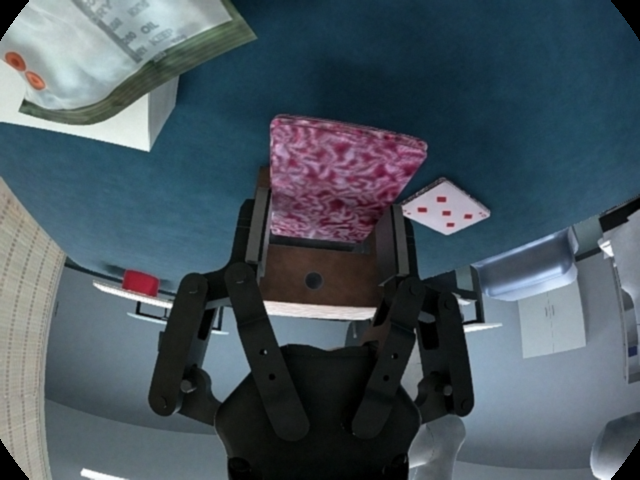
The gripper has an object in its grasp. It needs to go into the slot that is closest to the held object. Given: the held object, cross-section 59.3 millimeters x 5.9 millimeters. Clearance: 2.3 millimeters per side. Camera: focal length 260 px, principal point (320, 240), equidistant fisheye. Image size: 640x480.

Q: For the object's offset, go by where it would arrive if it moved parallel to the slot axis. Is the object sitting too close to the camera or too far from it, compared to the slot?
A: Too far
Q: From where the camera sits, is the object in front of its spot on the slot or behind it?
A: behind
